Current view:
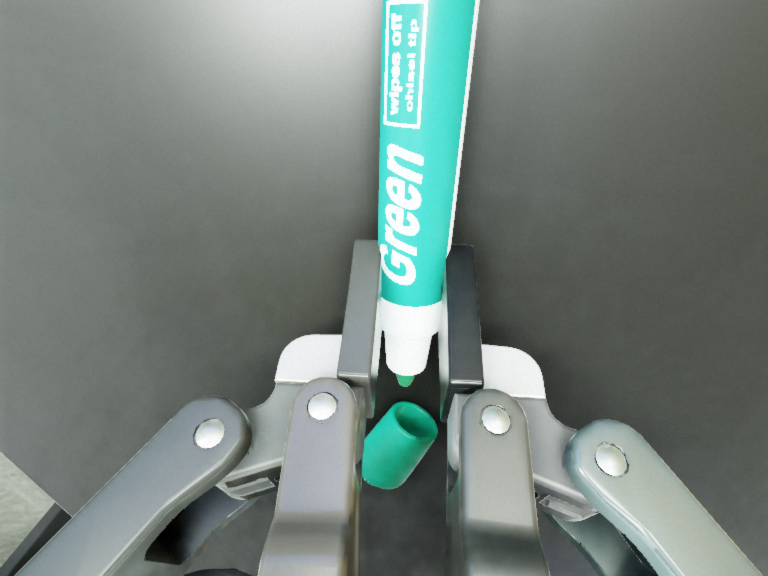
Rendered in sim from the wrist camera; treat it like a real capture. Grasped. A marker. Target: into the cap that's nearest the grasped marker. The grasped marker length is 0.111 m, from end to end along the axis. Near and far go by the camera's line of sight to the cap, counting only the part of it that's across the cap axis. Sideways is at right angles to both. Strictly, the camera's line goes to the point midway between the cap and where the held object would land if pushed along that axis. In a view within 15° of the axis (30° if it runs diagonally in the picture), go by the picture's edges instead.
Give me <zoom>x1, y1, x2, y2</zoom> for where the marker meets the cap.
<zoom>330, 230, 580, 480</zoom>
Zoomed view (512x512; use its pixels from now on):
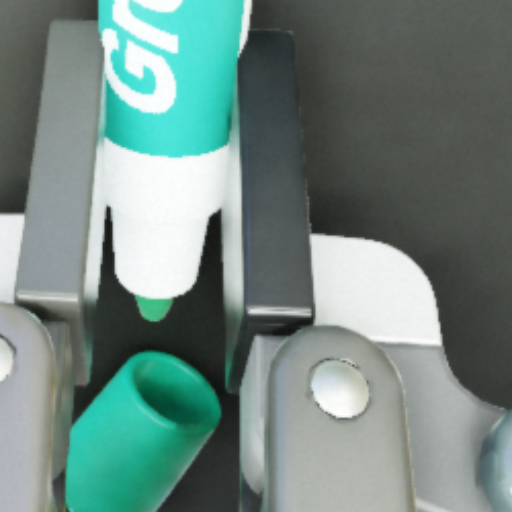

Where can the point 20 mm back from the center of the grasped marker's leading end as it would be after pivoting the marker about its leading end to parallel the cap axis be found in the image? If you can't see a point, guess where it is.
(220, 206)

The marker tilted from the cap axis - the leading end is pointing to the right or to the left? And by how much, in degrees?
21 degrees right

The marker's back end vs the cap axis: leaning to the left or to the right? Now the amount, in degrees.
21 degrees left

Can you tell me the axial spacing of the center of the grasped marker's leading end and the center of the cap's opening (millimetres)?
12.9

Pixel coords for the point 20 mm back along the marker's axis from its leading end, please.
(161, 194)

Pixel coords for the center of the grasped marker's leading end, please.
(153, 315)

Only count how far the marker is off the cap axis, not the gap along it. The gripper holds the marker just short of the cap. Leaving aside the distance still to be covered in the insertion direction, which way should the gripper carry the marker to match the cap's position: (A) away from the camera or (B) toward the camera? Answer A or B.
A

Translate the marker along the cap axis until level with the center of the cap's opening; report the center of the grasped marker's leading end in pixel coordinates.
(114, 377)

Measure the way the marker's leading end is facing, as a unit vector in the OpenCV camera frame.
[-0.03, 0.89, 0.46]

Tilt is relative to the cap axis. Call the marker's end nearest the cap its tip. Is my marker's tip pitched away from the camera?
Yes.

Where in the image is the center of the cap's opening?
(173, 390)

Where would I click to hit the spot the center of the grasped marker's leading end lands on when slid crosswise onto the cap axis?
(213, 330)

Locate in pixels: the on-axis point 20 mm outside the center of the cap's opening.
(237, 294)
